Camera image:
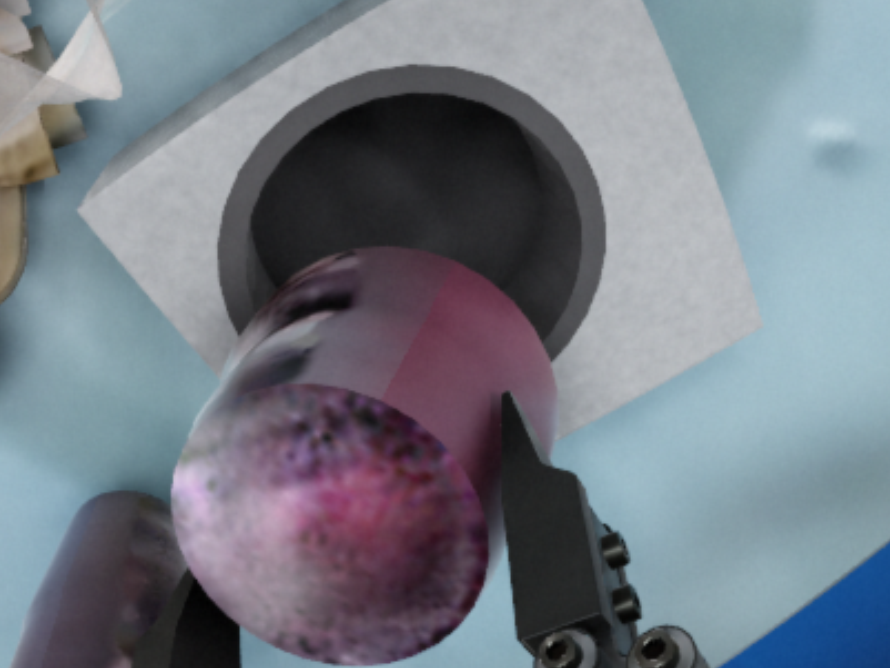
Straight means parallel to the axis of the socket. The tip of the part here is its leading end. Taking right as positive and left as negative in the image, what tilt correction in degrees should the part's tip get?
-16°
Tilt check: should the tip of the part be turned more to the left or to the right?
left
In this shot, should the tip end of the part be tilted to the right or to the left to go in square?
It should be tilted to the left.
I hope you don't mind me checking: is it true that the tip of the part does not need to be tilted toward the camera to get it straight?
No
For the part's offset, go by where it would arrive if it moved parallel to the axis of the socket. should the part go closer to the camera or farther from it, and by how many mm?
closer to the camera, 29.4 mm
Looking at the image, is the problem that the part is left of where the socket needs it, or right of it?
It's left of it.
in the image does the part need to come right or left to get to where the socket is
right
